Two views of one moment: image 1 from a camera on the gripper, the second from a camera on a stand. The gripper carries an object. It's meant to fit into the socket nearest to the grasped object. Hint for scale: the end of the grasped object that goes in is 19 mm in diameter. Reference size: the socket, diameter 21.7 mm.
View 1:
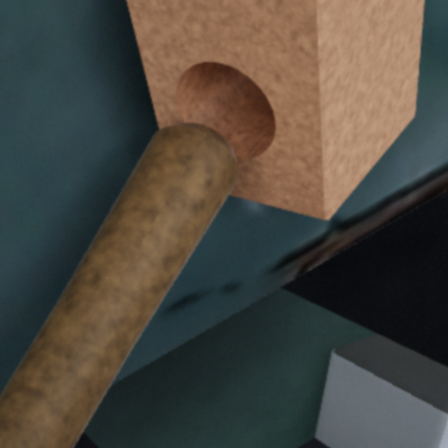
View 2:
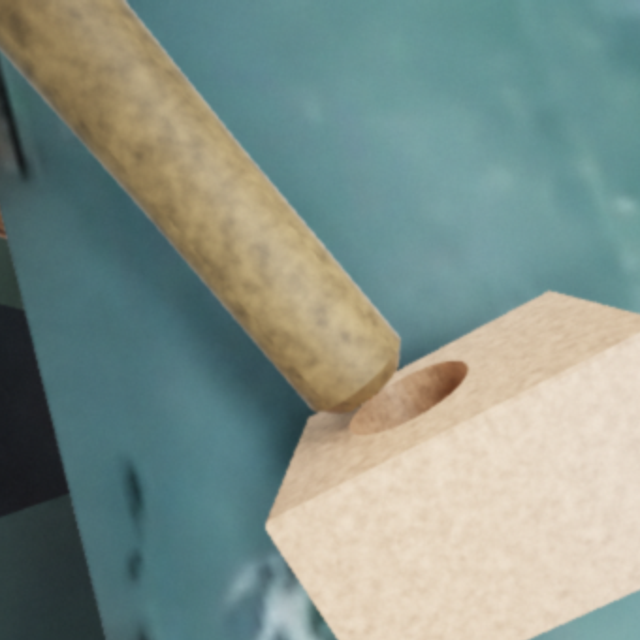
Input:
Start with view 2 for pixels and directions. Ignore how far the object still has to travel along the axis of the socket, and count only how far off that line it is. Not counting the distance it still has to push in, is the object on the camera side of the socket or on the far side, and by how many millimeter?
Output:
On the far side, 4.0 mm.

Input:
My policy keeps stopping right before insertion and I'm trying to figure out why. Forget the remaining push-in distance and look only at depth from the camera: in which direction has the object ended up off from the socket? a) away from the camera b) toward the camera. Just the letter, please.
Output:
a

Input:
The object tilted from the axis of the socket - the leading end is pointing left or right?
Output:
right

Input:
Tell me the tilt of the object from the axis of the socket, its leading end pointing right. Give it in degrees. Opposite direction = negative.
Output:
10.0

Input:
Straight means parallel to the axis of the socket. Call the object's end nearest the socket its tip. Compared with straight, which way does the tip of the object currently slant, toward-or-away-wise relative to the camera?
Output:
Away from the camera

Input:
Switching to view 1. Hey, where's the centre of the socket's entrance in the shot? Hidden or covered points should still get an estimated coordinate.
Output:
[223, 112]

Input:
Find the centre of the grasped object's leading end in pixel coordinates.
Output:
[201, 147]

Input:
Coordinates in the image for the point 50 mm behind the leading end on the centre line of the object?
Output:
[76, 357]

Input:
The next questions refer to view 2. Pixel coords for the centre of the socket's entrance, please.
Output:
[407, 395]

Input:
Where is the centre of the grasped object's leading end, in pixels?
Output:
[366, 384]

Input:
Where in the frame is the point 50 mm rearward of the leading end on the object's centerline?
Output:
[152, 133]

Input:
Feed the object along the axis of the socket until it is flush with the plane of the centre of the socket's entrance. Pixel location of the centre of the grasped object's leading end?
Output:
[377, 404]

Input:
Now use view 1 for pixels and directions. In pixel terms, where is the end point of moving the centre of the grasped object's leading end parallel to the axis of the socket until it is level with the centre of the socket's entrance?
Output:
[213, 133]
